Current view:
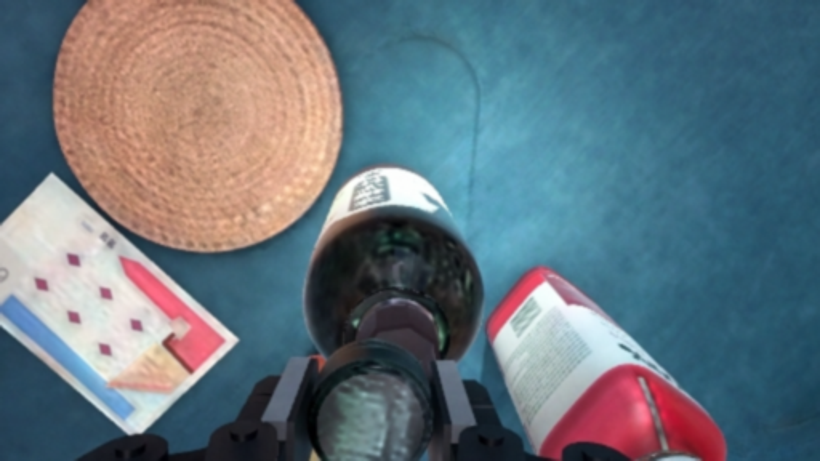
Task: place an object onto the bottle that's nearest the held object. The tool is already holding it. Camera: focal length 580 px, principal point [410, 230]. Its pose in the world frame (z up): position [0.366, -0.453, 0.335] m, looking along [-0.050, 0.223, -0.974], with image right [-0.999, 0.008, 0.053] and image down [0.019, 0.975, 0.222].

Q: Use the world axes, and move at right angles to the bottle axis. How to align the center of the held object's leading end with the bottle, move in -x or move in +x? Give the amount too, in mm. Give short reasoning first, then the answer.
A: Move right ≈ 7.3 mm, along [-1.00, -0.01, 0.00]
Move away from the camera ≈ -3.8 mm, along [-0.01, 1.00, 0.00]
x: 7.3 × -1.0 + -3.8 × -0.01 = -7.3 mm
Answer: -x, 7.3 mm

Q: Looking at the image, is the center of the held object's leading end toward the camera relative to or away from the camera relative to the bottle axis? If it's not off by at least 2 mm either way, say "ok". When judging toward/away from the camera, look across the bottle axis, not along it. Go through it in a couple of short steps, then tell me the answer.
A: Leading end at [371, 393], bottle at [399, 363]
Gap along the axis ≈ 8.3 mm
Pushed straight on, it lands at [372, 378]
Its miss has a component of 13.1 px away from the camera
Scale that way ≈ 3.41 px/mm
Offset = 13.1 / 3.41 = 3.8 mm
Answer: away

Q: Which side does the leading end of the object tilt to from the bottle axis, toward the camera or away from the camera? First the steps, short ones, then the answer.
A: If it were straight, the object would be seen about 29° from end-on
It's seen about 22° from end-on
Its tail end leans 29 - 22 = 7° toward the camera, so its leading end points away from the camera
Answer: away

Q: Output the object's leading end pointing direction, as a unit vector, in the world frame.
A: [0.00, 0.12, -0.99]

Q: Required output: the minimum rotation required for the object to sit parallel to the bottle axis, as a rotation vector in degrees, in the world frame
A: [-7, 0, 0]

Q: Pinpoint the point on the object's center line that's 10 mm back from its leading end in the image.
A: [371, 409]

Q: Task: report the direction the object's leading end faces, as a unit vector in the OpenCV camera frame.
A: [-0.05, -0.10, 0.99]
